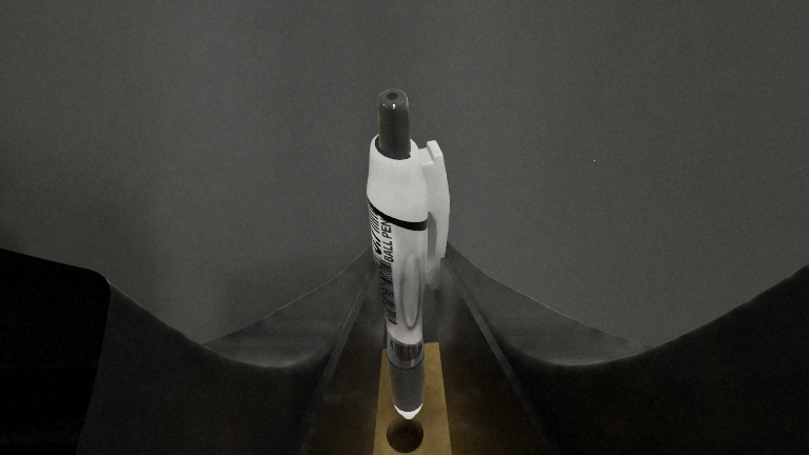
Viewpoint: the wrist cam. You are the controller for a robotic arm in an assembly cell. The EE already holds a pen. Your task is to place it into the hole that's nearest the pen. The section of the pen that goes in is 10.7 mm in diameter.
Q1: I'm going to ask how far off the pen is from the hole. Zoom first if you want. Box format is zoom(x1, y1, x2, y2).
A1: zoom(320, 315, 460, 455)
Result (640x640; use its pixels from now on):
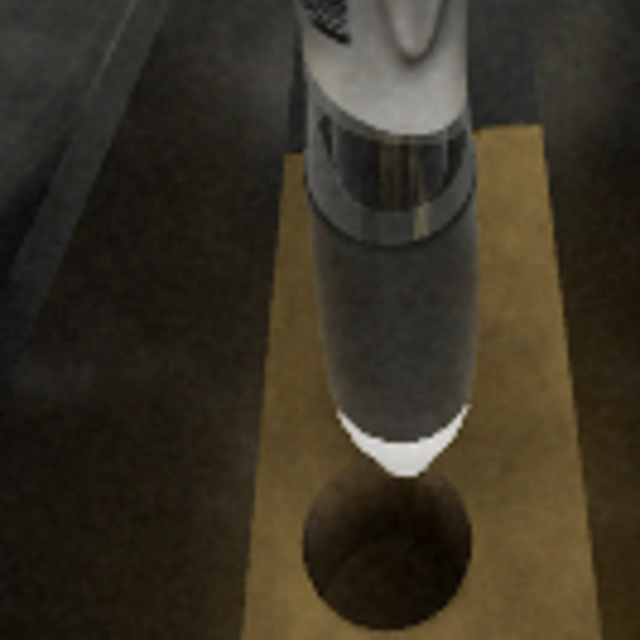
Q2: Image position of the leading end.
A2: (405, 451)
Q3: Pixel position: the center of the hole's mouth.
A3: (387, 540)
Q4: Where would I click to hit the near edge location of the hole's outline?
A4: (398, 630)
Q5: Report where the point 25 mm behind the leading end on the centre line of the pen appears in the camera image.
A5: (399, 337)
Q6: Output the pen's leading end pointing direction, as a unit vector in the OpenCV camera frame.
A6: [0.02, 0.61, 0.79]
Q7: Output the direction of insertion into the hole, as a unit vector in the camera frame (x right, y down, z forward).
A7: [0.05, 0.61, 0.79]
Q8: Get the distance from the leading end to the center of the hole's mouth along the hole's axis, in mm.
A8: 0.1
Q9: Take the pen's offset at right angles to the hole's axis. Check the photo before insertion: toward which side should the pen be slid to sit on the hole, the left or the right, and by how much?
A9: The left, 2.3 mm
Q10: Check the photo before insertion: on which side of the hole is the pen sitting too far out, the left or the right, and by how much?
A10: The right, 2.3 mm
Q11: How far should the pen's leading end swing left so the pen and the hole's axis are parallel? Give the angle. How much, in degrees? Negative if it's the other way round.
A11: -1
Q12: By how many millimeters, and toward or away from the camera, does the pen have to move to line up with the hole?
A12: 6.4 mm toward the camera.
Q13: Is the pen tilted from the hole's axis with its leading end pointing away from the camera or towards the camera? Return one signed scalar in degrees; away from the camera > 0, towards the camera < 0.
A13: 0
